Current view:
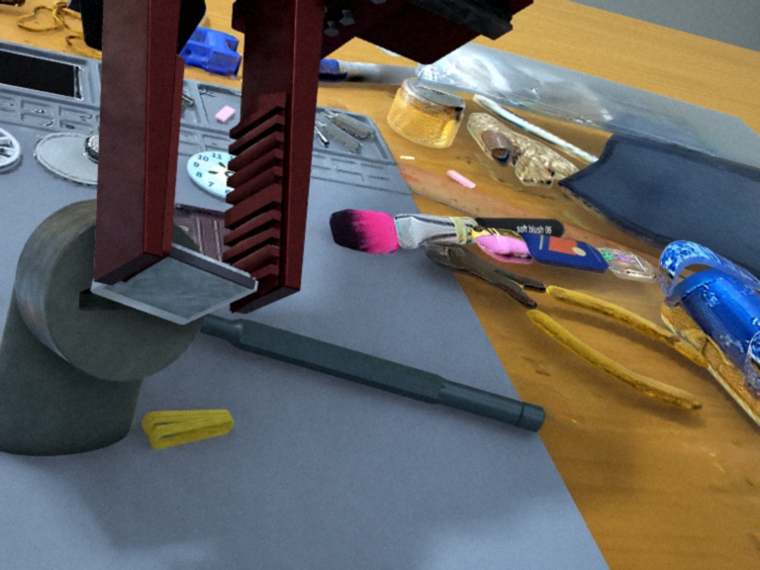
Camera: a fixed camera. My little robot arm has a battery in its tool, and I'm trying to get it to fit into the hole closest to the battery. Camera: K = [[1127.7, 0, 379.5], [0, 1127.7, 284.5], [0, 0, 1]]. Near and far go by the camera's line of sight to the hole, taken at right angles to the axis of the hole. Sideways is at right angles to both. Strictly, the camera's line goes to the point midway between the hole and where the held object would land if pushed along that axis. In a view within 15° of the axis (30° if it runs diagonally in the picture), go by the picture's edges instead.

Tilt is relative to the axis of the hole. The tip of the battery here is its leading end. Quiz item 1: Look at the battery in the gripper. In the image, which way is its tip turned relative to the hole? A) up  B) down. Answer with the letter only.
B
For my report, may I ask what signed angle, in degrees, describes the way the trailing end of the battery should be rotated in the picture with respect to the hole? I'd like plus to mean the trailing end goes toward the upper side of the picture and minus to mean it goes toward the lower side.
-26°
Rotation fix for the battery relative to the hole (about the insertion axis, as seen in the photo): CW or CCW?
CCW
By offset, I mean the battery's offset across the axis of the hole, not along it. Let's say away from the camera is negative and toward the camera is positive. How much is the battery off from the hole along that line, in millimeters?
+2 mm
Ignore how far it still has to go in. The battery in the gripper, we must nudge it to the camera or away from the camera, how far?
Away from the camera, 2 mm.
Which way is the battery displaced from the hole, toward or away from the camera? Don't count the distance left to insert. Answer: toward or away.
toward
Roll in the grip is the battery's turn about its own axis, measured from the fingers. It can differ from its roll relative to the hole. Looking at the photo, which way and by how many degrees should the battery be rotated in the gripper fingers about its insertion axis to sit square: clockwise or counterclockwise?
counterclockwise, 8°
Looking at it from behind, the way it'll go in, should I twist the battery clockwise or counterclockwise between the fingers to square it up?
counterclockwise
